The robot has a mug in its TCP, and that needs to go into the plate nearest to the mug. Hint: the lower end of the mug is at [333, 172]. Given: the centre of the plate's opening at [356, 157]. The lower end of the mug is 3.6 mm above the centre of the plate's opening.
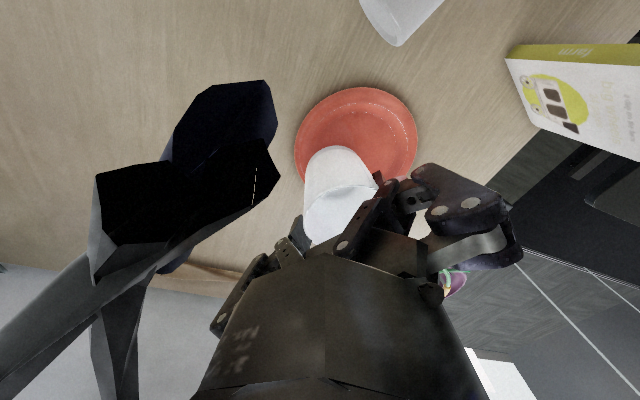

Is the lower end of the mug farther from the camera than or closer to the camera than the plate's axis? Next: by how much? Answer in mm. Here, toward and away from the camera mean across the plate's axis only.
6 mm farther
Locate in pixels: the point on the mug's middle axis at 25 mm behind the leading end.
[336, 184]
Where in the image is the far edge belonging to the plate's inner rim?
[367, 196]
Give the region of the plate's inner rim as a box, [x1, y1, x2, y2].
[305, 103, 407, 199]
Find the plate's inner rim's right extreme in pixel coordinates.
[407, 140]
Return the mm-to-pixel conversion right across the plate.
0.9
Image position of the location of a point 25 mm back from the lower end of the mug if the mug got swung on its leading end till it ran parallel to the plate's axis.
[336, 183]
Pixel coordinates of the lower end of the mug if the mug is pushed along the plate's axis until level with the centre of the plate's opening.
[333, 170]
